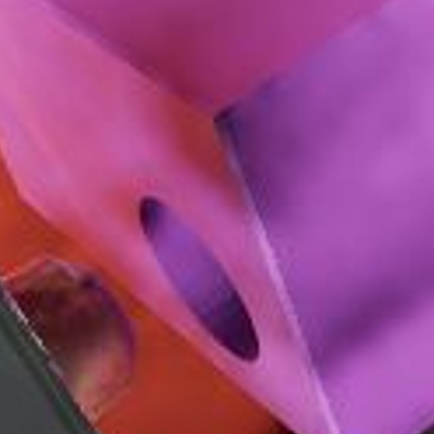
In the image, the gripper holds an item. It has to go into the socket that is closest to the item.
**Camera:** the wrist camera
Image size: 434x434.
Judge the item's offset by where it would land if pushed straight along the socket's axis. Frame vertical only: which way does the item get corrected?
Toward the bottom
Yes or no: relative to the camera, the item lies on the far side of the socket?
No
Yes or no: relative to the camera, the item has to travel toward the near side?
No
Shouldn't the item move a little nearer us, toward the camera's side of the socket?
No
